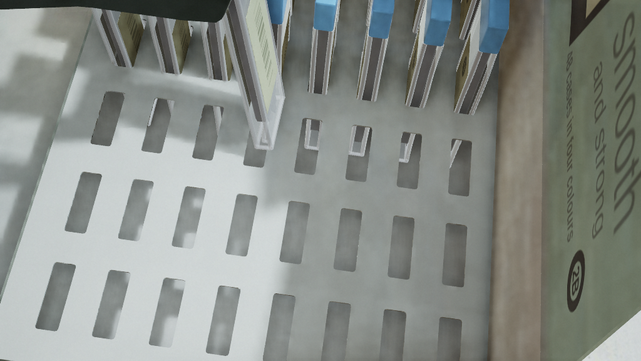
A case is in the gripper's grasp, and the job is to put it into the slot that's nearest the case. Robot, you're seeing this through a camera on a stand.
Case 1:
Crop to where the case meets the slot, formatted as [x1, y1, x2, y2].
[150, 0, 390, 240]
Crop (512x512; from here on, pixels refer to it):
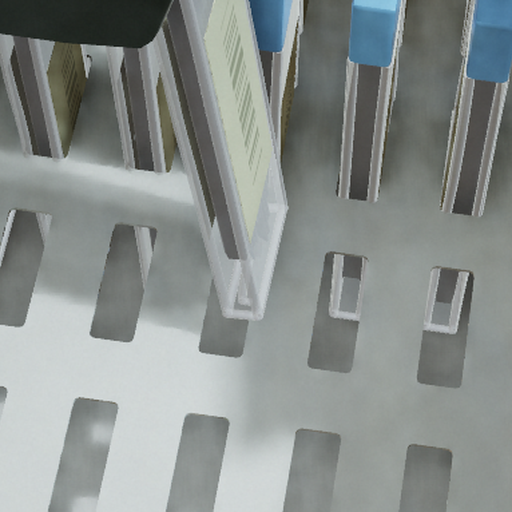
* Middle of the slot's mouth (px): [231, 296]
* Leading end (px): [256, 262]
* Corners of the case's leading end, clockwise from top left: [249, 203], [289, 207], [263, 323], [221, 319]
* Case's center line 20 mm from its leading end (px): [234, 165]
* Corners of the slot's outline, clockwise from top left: [219, 235], [264, 241], [242, 359], [196, 353]
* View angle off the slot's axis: 30°
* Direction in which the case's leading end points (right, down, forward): [0.08, 0.51, 0.86]

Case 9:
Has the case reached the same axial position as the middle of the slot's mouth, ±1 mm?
No
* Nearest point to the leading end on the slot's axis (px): [230, 276]
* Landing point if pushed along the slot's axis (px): [256, 283]

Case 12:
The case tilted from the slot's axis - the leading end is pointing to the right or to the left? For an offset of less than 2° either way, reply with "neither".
Right

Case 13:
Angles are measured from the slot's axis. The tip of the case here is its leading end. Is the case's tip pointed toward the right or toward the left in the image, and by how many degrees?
Toward the right, 7°

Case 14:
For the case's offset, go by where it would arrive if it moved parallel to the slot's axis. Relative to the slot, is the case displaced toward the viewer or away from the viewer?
Away from the viewer

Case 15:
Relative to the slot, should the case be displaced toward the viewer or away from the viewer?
Toward the viewer

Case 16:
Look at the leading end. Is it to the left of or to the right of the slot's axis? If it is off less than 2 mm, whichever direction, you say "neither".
Right

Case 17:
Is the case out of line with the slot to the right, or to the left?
right

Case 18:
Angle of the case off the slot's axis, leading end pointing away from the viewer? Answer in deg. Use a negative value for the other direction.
-4

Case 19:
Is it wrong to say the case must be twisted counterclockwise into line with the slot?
No
